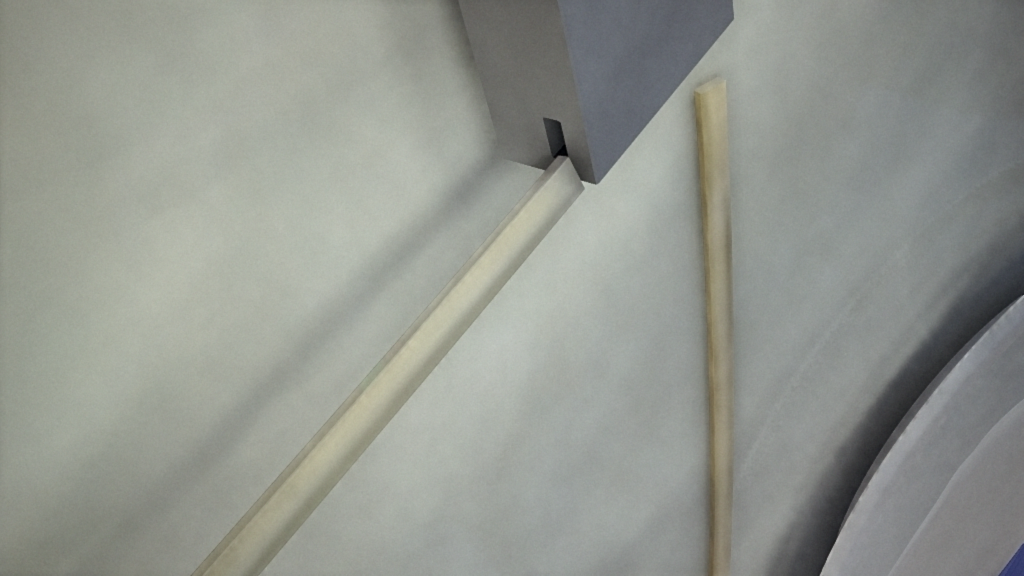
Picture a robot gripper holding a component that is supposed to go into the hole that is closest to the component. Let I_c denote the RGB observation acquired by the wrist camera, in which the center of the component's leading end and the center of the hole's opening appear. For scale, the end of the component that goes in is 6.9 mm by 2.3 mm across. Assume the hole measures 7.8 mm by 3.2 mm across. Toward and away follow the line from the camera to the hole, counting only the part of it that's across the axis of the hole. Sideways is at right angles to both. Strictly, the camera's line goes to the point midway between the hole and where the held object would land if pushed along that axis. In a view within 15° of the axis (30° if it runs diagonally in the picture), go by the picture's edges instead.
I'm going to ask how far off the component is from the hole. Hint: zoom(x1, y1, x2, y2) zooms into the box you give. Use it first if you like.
zoom(420, 100, 620, 300)
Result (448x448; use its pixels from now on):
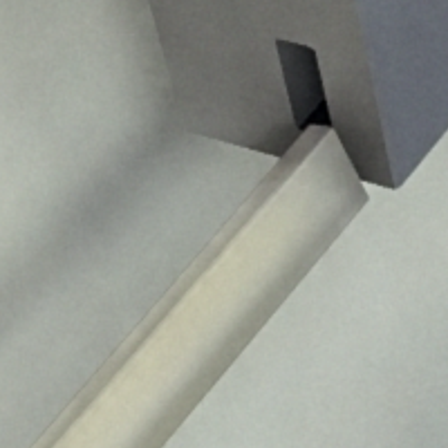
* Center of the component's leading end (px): x=339, y=162
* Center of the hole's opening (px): x=305, y=89
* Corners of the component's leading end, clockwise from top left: x=308, y=123, x=333, y=126, x=371, y=200, x=345, y=197
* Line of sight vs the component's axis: 59°
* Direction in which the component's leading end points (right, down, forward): [0.59, -0.69, 0.42]
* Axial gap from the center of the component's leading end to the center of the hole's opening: 0.0010 m
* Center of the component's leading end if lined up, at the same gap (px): x=297, y=98
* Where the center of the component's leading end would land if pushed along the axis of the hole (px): x=347, y=152
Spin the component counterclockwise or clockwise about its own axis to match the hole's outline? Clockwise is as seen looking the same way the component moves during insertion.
Clockwise
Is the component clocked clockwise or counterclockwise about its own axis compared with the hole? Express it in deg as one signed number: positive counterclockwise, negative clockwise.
14
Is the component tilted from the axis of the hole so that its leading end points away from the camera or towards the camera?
Towards
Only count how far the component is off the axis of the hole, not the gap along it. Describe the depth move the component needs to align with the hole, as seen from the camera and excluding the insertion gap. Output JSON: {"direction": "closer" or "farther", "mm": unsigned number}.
{"direction": "closer", "mm": 2.2}
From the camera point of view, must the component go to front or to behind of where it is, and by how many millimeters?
To front, 2.2 mm
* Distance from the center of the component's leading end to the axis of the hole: 0.0054 m
